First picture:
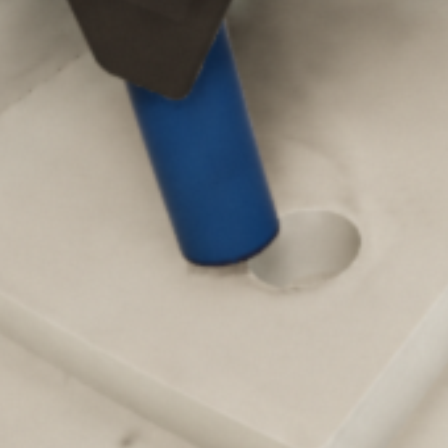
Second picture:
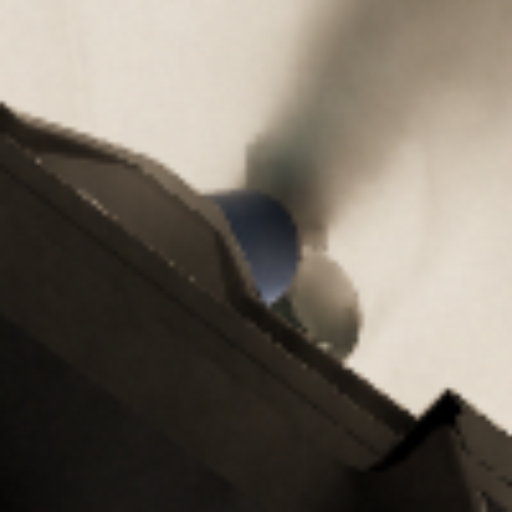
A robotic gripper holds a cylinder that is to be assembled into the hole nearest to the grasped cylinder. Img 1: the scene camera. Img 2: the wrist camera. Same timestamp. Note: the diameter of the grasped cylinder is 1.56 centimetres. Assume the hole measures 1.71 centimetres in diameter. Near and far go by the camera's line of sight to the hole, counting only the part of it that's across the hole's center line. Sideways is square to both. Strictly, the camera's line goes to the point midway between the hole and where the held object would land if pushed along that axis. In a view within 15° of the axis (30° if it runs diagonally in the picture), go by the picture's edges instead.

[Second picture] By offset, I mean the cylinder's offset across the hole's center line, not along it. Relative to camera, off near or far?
Far

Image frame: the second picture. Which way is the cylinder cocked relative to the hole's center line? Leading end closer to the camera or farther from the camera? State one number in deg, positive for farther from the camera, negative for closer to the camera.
7

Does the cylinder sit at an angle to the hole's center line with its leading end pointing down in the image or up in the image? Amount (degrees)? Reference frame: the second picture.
down, 5 deg
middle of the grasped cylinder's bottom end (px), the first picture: (230, 238)
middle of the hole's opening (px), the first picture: (303, 246)
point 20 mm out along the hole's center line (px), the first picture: (277, 138)
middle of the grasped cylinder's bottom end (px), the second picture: (248, 248)
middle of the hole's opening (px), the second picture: (302, 310)
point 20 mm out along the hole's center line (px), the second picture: (235, 348)
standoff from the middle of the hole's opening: 0.0025 m
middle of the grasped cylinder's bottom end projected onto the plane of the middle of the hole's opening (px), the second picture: (256, 244)
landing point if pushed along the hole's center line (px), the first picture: (234, 250)

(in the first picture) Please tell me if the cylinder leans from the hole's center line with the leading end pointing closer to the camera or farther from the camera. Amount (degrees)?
closer, 9 deg

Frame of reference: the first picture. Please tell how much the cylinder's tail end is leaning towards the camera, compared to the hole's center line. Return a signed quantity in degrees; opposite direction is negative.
-9

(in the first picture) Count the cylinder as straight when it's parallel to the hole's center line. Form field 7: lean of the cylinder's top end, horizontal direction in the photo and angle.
Left, 2°

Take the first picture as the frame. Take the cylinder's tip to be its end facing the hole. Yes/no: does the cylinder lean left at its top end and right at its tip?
yes
